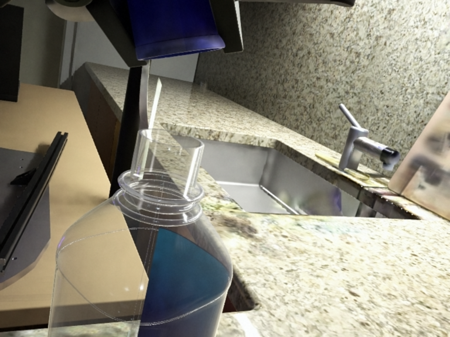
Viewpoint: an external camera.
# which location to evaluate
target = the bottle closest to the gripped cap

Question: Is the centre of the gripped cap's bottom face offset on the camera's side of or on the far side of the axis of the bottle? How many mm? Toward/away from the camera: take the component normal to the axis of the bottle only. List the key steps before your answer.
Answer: Bottom at [181, 54], bottle at [171, 138]
Gap along the axis ≈ 30.6 mm
Pushed straight on, it lands at [165, 138]
Its miss has a component of 1.2 px towards the camera
Scale that way ≈ 0.61 px/mm
Offset = 1.2 / 0.61 = 2.0 mm
Final answer: Camera's side, 2.0 mm

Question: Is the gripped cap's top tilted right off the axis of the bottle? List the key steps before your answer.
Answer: Bottom at [181, 54]
10 mm back along its center line: [176, 23]
If it were straight, that would be at [187, 24]
The difference has a component of 10.6 px left
At about 2.98 px/mm, that's 10.6 / 2.98 = 3.6 mm
Its top leans asin(3.6 / 10) = 21° that way, so its bottom points right
Final answer: No

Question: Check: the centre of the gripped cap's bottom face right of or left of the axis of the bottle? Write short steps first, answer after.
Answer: Bottom at [181, 54], bottle at [171, 138]
Gap along the axis ≈ 30.6 mm
Pushed straight on, it lands at [165, 138]
Its miss has a component of 5.7 px left
Scale that way ≈ 2.72 px/mm
Offset = 5.7 / 2.72 = 2.1 mm
Final answer: Left

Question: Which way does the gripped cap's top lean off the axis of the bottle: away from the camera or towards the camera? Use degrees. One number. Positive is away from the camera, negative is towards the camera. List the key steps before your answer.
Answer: If it were straight, the gripped cap would be seen about 89° from end-on
It's seen about 92° from end-on
Its top leans 92 - 89 = 3° away from the camera, so its bottom points towards the camera
Final answer: 3
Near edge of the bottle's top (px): [170, 146]
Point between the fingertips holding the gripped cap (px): [183, 36]
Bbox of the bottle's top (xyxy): [137, 128, 204, 148]
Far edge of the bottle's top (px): [172, 131]
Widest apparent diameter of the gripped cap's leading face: 89 px
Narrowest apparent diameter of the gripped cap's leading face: 3 px
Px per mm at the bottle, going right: 2.7
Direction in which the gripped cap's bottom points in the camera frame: [0.14, 0.96, 0.26]
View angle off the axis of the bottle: 77°
